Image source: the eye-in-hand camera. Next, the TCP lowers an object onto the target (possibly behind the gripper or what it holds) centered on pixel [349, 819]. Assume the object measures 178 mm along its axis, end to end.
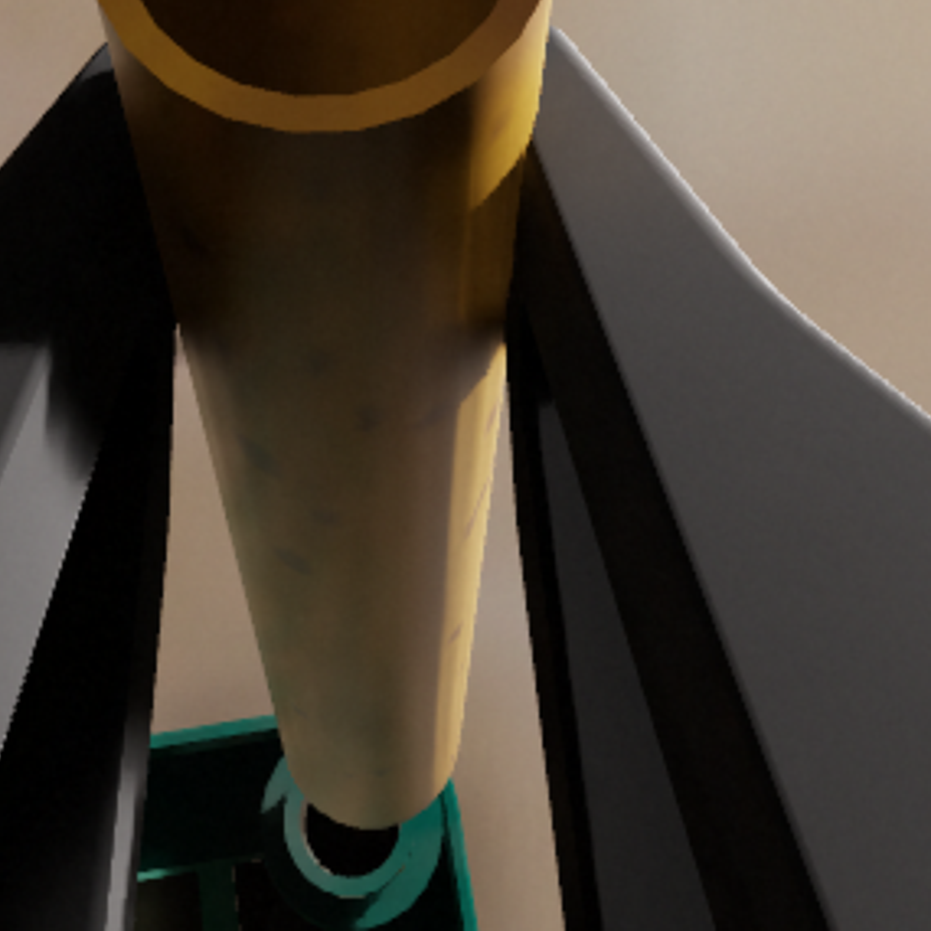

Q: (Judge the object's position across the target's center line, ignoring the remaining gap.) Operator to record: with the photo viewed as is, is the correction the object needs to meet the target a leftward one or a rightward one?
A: Leftward
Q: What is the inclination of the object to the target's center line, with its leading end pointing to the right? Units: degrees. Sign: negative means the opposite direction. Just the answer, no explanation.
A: 0
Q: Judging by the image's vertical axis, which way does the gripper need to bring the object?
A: Down
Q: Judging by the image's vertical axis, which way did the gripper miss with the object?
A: Up
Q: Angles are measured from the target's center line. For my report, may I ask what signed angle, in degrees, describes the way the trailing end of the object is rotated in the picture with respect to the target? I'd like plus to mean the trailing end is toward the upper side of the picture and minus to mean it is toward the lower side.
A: +7°
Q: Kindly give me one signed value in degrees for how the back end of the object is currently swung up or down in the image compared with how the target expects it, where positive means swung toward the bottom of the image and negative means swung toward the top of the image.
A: -7°
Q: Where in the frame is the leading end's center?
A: (370, 728)
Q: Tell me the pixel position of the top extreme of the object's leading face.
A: (369, 632)
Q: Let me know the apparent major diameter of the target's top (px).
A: 150 px
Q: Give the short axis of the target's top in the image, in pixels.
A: 132 px
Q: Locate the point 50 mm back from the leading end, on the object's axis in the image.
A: (364, 624)
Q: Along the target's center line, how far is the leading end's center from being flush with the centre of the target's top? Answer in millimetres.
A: Hard to tell from nearly end-on: roughly 3 to 32 mm. A side view would settle it.
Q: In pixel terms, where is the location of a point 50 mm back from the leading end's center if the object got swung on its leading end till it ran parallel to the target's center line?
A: (369, 695)
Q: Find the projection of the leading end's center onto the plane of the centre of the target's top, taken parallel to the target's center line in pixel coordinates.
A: (370, 739)
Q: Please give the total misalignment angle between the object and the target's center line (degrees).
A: 7 degrees
